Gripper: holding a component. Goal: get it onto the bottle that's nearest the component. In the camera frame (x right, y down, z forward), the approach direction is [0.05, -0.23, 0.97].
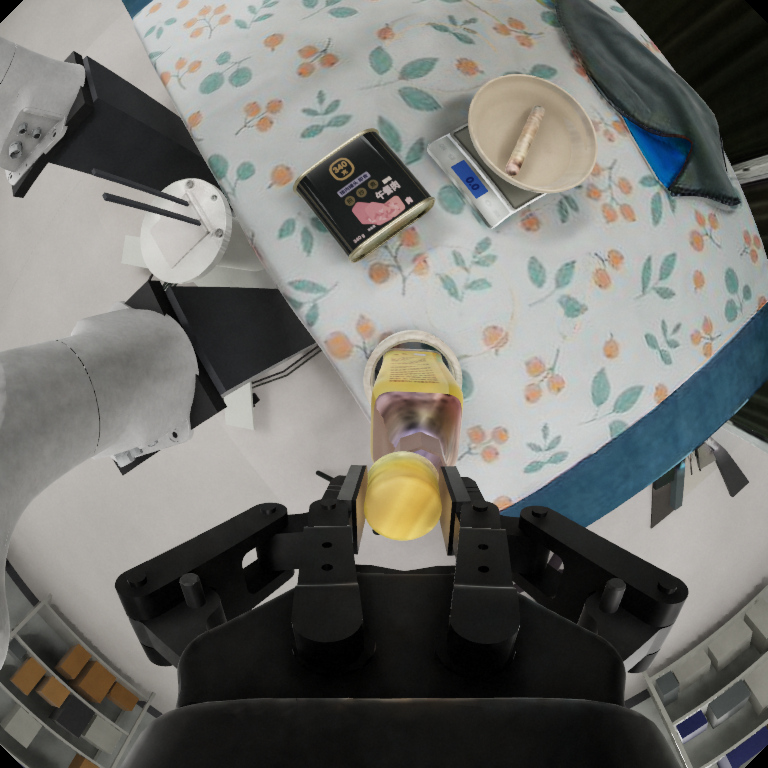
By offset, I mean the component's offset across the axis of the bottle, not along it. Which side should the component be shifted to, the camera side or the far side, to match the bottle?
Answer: The camera side, 2 mm.
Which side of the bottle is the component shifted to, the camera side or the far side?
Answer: The far side, 2 mm.
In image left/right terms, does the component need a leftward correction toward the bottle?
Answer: No
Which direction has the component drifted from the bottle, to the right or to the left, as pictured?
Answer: It has drifted to the left.
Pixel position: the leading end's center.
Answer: (402, 484)
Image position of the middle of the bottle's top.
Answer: (419, 473)
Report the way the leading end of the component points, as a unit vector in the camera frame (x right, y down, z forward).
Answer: [0.04, -0.25, 0.97]
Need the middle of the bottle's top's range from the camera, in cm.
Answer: 16.8 cm
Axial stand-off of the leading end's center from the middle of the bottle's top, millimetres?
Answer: 7 mm
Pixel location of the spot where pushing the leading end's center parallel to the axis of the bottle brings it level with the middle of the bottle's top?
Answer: (403, 476)
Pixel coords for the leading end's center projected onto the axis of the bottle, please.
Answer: (420, 480)
